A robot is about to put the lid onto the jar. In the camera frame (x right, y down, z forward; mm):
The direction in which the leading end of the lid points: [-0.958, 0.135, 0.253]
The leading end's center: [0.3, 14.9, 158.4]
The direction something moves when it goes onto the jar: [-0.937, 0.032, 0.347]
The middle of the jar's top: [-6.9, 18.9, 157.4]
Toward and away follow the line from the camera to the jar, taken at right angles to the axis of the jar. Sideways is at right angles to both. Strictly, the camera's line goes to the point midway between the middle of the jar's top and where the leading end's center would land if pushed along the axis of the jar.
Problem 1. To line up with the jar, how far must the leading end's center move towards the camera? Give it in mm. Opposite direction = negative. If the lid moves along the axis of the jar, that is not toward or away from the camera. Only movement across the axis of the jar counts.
+3.0
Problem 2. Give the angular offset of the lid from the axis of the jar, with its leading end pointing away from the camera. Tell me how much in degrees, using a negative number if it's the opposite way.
-5
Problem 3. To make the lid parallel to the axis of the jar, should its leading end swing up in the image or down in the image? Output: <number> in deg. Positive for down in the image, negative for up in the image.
-6
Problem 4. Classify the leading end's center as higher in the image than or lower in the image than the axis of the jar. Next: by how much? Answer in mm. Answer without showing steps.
Higher, 4.1 mm
